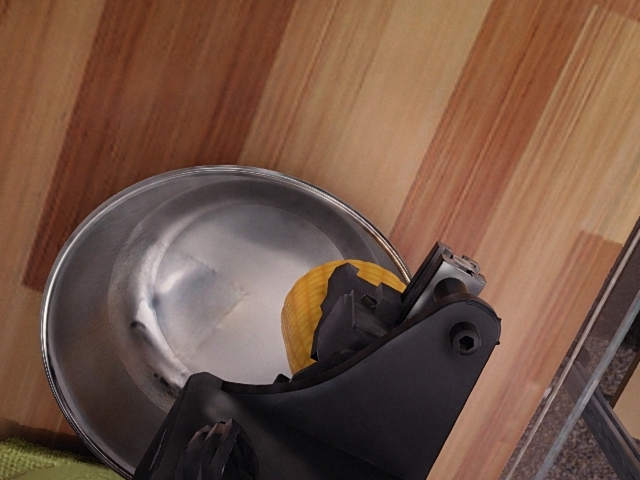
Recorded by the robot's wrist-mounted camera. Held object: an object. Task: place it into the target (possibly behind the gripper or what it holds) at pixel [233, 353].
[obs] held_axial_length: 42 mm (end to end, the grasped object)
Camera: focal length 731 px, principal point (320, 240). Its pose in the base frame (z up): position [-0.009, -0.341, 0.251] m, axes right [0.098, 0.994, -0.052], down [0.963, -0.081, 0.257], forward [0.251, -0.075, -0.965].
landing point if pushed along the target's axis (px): (349, 321)

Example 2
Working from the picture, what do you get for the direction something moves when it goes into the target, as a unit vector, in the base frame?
[0.00, 0.00, -1.00]

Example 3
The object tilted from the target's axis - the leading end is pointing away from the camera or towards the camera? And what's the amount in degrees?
towards, 5°

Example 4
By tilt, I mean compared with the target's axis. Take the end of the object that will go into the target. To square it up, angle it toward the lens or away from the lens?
Away from the lens
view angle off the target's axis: 26°
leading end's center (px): (349, 323)
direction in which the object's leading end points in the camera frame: [0.05, -0.34, 0.94]

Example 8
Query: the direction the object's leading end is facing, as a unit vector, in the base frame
[-0.08, 0.01, -1.00]
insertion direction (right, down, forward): [0.05, -0.26, 0.97]
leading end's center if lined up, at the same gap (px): (232, 356)

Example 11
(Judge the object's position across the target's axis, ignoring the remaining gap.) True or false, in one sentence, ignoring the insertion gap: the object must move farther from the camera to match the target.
True, it must move farther from the camera.

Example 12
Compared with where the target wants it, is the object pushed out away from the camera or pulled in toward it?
Pulled in

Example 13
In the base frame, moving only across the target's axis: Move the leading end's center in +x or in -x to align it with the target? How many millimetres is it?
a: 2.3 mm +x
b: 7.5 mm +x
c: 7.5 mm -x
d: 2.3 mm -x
b
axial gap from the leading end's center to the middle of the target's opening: 1.7 mm
